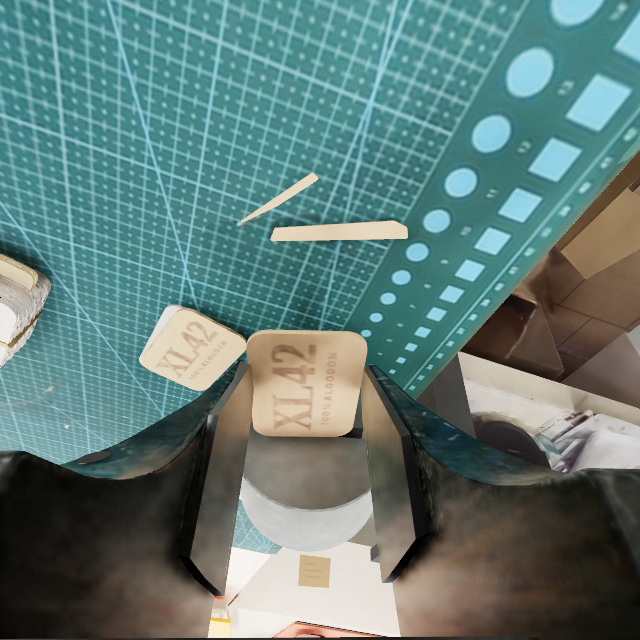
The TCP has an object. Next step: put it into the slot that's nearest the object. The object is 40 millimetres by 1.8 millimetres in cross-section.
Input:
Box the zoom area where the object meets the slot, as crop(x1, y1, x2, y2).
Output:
crop(150, 270, 410, 530)
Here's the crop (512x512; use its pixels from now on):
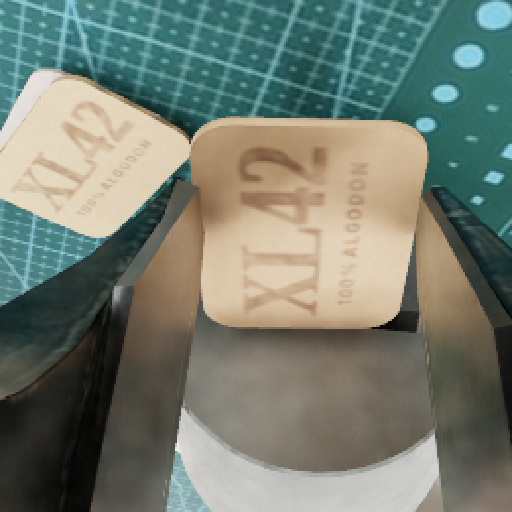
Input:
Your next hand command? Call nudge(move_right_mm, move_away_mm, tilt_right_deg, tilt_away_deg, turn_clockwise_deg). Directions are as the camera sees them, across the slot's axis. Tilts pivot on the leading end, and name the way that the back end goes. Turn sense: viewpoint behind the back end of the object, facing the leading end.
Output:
nudge(4.0, 3.6, 0, -2, 5)
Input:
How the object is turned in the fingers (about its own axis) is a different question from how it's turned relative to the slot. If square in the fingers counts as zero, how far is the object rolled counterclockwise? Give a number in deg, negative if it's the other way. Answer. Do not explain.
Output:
1
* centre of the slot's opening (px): (320, 313)
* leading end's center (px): (300, 324)
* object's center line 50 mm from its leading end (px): (309, 160)
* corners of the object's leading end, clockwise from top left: (220, 319), (380, 321), (381, 328), (219, 327)
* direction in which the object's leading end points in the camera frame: [-0.06, 0.74, 0.67]
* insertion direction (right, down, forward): [-0.05, 0.72, 0.69]
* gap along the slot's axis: 1 mm
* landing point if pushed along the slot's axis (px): (300, 327)
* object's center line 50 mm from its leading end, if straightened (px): (307, 167)
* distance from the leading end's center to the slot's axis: 5 mm
